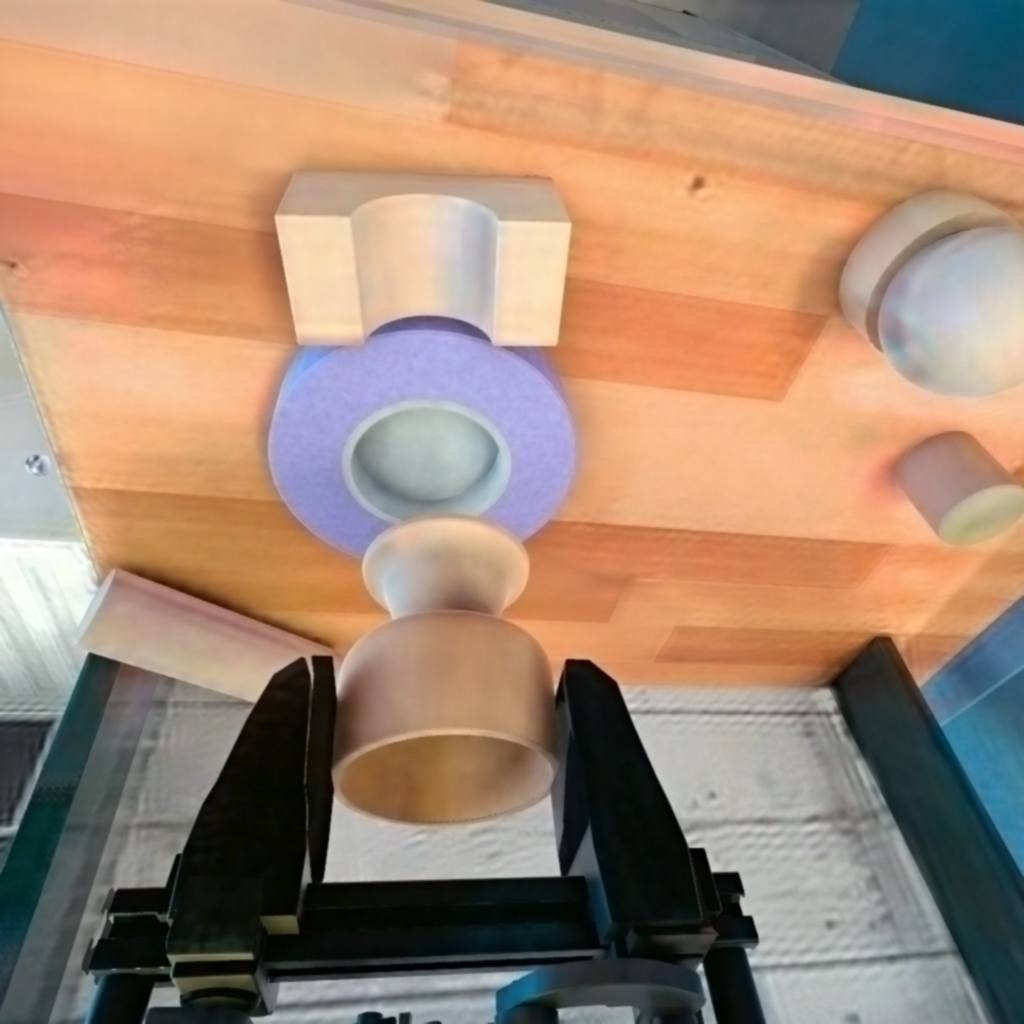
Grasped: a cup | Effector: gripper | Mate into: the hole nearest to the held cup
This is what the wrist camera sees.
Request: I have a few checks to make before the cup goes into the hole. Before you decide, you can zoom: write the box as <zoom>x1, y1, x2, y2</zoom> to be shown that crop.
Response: <zoom>110, 300, 720, 910</zoom>
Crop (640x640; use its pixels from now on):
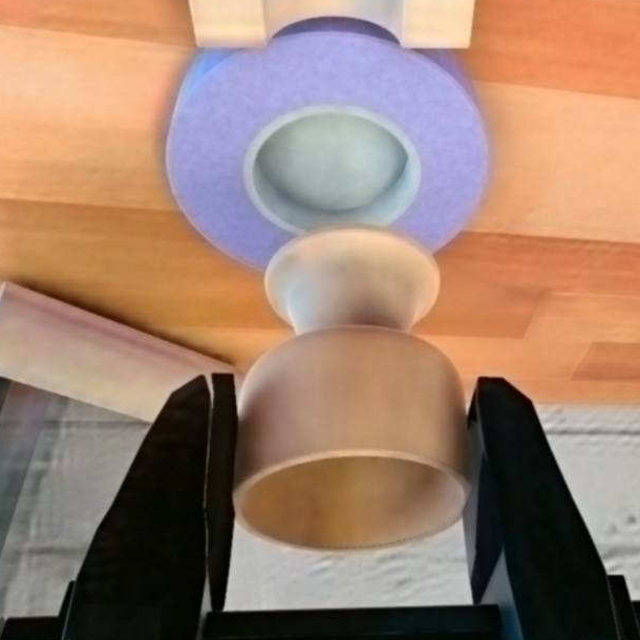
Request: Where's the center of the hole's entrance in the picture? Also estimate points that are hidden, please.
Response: [333, 178]
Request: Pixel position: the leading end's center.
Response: [353, 282]
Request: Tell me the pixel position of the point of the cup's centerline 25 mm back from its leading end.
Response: [353, 370]
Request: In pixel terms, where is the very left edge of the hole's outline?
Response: [253, 179]
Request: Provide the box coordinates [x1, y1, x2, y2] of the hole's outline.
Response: [252, 112, 411, 233]
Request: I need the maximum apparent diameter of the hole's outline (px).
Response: 159
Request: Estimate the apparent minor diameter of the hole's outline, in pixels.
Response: 121
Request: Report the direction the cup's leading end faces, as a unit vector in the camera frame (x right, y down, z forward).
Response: [-0.07, -0.71, 0.70]
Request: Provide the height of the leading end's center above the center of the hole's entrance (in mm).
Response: 37.5
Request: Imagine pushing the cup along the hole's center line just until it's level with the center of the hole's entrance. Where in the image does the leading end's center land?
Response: [349, 184]
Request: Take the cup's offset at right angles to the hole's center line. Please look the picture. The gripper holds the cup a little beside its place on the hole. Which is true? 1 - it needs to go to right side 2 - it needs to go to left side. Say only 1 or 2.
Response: 2
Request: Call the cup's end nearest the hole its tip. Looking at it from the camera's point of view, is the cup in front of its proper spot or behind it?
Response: behind
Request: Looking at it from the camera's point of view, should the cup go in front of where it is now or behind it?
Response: front
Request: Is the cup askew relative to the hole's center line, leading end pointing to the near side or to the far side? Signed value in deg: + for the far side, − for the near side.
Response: -1
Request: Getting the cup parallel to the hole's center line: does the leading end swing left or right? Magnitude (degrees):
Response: 2° left
